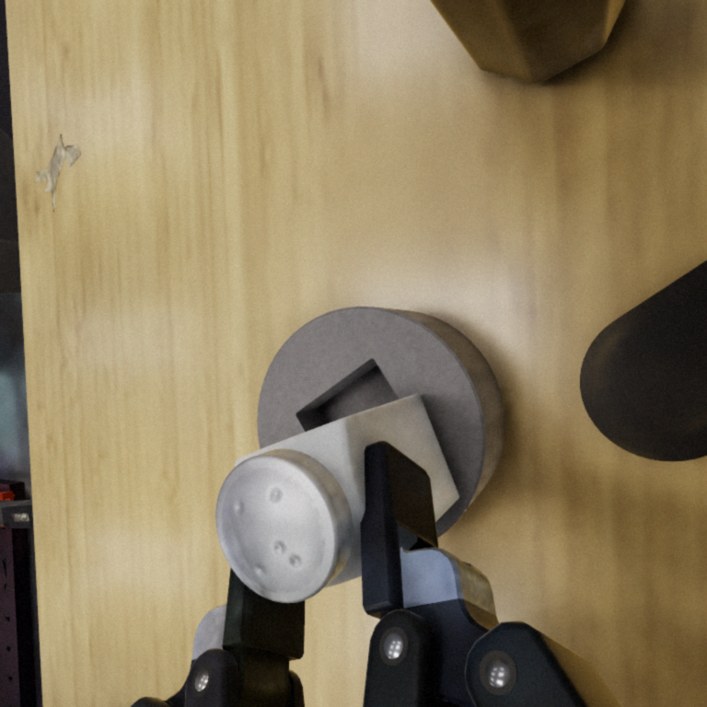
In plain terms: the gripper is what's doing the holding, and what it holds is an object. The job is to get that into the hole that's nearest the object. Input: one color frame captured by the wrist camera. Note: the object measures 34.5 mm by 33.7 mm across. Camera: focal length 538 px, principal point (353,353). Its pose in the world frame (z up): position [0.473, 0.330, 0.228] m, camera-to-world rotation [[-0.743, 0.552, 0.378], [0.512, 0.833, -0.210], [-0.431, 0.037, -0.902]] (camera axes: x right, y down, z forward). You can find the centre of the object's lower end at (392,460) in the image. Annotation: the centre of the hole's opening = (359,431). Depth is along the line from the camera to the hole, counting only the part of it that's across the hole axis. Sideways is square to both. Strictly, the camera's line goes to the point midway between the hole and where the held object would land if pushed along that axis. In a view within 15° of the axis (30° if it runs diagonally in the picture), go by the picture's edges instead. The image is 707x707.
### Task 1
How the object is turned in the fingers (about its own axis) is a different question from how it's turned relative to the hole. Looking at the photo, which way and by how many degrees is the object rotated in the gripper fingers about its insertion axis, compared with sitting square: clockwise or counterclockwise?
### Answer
clockwise, 2°

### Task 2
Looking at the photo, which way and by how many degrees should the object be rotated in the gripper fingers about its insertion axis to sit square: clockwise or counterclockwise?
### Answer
counterclockwise, 2°

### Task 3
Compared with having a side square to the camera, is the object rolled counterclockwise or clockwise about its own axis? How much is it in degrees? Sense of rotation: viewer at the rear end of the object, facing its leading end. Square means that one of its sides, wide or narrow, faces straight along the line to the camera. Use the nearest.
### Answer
Clockwise, 10°

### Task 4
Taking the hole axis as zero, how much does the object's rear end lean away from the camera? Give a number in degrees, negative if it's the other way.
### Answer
1

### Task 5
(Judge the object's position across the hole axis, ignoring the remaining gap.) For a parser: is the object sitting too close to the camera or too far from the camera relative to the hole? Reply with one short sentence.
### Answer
It is too close to the camera.

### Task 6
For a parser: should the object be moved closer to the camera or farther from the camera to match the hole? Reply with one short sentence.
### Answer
It should be moved farther from the camera.

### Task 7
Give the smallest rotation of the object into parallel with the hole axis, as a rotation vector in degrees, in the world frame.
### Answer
[0, -1, 0]

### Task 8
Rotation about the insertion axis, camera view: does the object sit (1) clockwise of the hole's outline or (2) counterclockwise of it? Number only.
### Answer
1

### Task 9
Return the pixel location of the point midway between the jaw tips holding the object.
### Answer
(332,479)

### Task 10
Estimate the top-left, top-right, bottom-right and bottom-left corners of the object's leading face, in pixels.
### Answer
(330,427), (420,392), (460,497), (365,524)

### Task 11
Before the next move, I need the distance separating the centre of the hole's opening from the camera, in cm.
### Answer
17.8 cm

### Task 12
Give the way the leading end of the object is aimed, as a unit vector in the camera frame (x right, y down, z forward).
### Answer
[0.45, -0.05, 0.89]

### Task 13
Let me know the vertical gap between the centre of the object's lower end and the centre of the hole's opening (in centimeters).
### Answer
0.04 cm

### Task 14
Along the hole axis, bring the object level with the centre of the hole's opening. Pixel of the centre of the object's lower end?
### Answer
(392,460)
